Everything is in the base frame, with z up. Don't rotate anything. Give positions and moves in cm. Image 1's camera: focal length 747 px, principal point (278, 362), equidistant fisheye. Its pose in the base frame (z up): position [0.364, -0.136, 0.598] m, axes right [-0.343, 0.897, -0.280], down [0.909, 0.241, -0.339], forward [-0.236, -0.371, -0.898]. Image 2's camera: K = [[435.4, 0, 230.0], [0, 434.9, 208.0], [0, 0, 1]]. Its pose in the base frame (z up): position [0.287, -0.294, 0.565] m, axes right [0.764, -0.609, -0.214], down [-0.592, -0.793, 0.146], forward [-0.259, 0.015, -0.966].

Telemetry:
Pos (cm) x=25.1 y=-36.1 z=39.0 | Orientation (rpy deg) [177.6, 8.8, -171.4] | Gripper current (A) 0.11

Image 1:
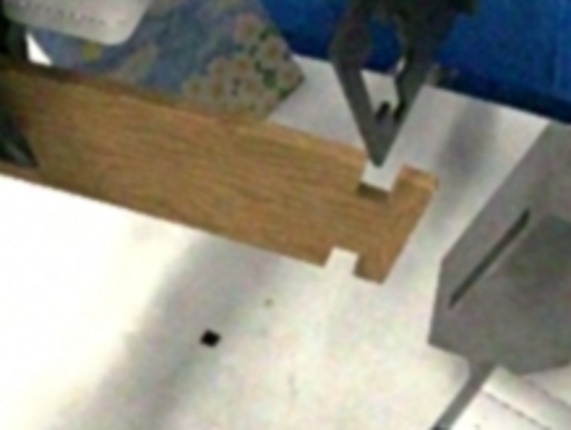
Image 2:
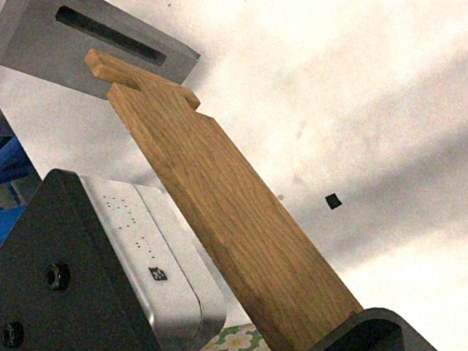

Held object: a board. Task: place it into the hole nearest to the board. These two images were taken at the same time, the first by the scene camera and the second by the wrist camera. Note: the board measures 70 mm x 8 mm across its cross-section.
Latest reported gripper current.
0.11 A

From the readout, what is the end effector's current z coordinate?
39.0 cm
